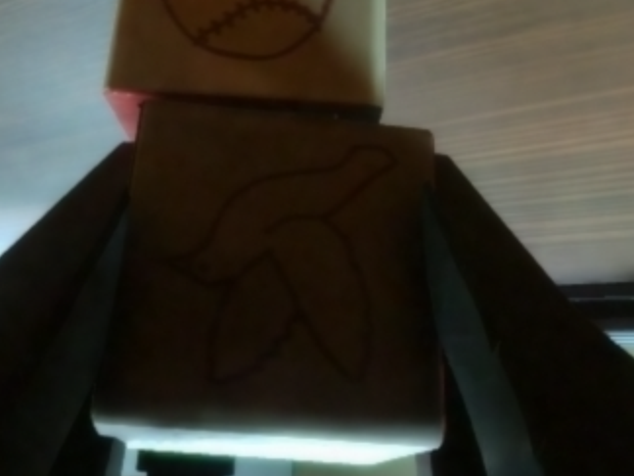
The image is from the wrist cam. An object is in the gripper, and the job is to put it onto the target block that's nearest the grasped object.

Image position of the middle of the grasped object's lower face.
x=273, y=158

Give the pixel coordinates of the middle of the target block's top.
x=247, y=138

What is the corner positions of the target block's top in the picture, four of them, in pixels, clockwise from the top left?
x=95, y=90, x=387, y=107, x=365, y=175, x=139, y=162

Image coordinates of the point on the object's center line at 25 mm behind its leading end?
x=256, y=395

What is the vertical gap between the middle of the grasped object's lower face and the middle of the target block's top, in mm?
2.1 mm

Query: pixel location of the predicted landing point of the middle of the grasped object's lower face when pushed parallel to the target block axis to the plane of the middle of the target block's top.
x=274, y=140

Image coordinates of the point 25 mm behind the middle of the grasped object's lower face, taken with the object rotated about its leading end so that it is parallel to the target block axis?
x=256, y=397

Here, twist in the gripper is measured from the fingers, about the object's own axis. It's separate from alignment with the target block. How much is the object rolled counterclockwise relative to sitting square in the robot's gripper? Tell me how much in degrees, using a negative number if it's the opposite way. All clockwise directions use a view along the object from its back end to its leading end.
-7.2

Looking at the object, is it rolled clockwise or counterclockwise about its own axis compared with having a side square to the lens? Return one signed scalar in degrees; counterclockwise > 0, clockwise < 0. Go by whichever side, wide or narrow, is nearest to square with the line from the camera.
-5.9

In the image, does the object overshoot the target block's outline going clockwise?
Yes.

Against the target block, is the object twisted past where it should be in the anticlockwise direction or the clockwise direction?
clockwise

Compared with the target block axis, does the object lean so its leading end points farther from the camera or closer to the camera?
Farther

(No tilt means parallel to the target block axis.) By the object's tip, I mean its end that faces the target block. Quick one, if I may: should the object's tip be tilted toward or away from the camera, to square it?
Toward
